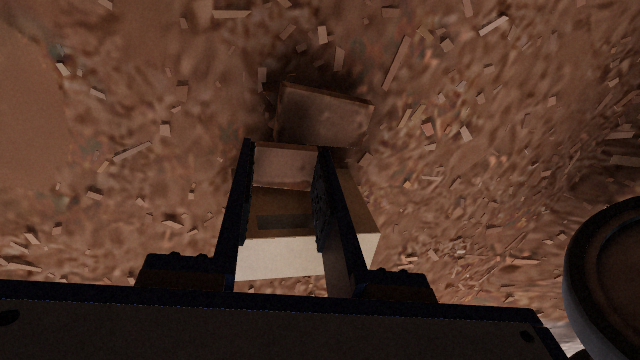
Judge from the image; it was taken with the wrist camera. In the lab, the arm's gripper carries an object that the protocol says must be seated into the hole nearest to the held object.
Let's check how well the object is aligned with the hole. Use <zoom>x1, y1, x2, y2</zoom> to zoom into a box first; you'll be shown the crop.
<zoom>200, 130, 340, 270</zoom>
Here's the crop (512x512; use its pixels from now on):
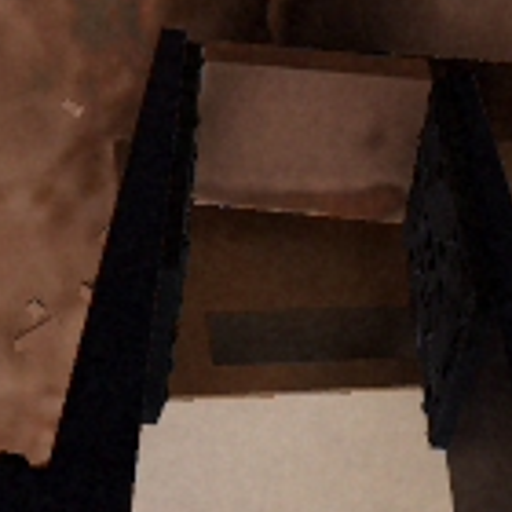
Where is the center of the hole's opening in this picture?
(331, 333)
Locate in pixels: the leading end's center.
(295, 204)
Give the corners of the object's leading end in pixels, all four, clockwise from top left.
(187, 184), (400, 199), (404, 224), (183, 208)
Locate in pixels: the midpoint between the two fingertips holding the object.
(306, 130)
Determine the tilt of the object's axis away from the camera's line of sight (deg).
62°
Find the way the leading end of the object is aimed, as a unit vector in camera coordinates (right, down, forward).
[-0.13, 0.89, 0.44]
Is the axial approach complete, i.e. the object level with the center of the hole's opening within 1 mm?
no
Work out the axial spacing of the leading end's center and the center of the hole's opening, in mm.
17.9 mm
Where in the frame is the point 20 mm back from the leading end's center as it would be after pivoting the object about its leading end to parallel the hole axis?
(306, 91)
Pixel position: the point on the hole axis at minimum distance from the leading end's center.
(344, 242)
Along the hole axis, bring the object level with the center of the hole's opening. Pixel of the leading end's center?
(285, 294)
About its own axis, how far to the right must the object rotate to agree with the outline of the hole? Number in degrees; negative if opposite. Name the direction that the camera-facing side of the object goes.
8
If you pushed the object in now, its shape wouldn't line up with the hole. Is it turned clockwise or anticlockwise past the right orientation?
It's turned clockwise past it.
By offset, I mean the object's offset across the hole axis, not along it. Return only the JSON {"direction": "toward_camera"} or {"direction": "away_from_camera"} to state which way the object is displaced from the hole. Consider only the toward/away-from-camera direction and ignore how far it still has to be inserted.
{"direction": "away_from_camera"}
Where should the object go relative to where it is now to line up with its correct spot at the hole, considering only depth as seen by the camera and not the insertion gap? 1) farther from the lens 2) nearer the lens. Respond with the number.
2
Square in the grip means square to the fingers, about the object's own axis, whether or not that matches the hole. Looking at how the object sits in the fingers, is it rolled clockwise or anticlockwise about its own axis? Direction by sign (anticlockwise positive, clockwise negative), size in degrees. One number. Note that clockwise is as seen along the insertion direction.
-2
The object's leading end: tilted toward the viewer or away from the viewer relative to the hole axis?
toward
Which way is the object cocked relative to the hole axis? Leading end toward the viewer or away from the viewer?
toward
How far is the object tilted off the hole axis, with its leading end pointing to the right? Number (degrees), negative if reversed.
1
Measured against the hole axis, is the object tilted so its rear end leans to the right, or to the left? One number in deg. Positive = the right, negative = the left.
-1
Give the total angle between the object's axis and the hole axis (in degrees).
9°
